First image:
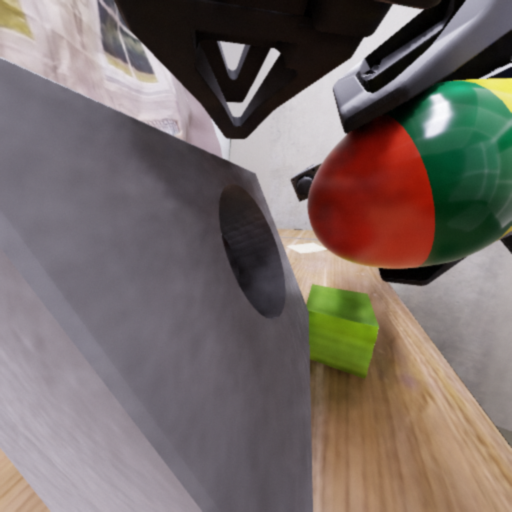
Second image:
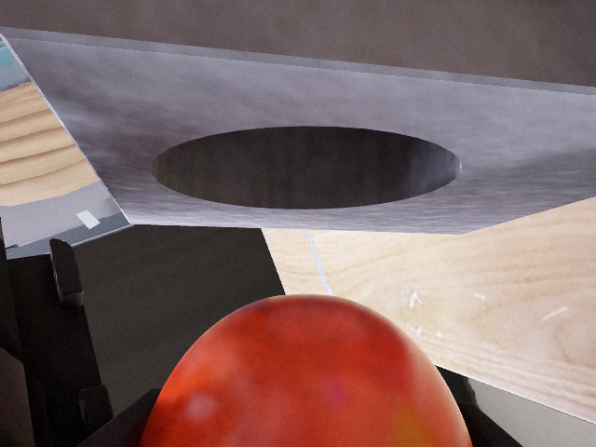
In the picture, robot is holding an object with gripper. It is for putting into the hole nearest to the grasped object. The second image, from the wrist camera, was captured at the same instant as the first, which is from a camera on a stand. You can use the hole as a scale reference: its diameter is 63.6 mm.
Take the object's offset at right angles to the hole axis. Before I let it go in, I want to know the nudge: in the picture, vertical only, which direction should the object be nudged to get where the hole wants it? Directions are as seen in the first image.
Down
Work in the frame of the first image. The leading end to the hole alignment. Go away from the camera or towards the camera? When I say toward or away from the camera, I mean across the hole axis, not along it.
towards
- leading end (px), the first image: (310, 224)
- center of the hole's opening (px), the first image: (261, 249)
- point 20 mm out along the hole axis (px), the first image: (302, 235)
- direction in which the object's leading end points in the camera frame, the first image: [-0.88, 0.30, 0.37]
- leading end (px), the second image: (305, 293)
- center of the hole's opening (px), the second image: (305, 179)
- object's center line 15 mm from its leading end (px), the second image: (305, 376)
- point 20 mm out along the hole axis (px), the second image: (305, 273)
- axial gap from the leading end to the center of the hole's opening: 24.3 mm
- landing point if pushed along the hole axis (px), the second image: (304, 168)
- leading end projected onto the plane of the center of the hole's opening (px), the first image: (263, 241)
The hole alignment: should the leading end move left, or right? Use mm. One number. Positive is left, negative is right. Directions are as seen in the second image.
0.0
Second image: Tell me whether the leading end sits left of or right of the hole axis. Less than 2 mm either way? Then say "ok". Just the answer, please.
ok
